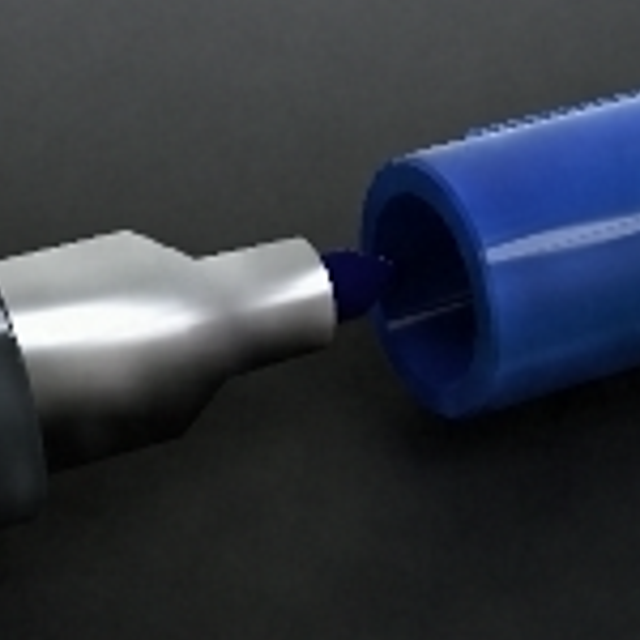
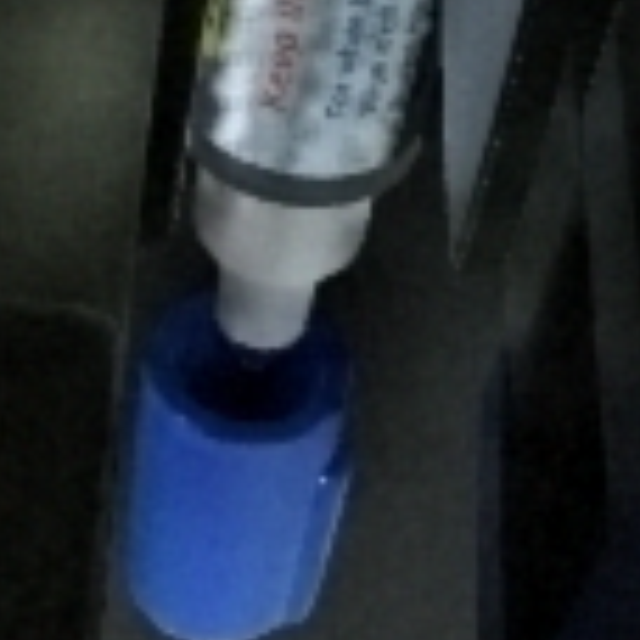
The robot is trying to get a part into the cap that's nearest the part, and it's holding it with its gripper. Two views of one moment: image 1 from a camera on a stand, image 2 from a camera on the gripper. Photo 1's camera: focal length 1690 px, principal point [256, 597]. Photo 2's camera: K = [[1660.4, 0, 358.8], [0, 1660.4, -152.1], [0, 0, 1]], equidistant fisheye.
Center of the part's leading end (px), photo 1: [395, 271]

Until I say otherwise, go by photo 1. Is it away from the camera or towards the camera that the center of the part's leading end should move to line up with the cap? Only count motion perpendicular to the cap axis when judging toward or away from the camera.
Away
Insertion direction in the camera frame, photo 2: [-0.15, 0.84, 0.52]
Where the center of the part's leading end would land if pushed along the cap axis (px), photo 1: [422, 264]
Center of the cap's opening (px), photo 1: [422, 292]
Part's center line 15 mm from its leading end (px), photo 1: [183, 326]

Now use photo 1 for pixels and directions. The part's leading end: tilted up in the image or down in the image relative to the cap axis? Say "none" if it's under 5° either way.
none
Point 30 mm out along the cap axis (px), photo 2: [293, 94]
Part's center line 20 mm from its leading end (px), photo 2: [283, 194]
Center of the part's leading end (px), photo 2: [251, 364]
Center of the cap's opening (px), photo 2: [248, 361]

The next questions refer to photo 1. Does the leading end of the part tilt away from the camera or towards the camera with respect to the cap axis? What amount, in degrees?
0°
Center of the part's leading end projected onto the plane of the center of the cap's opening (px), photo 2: [249, 379]
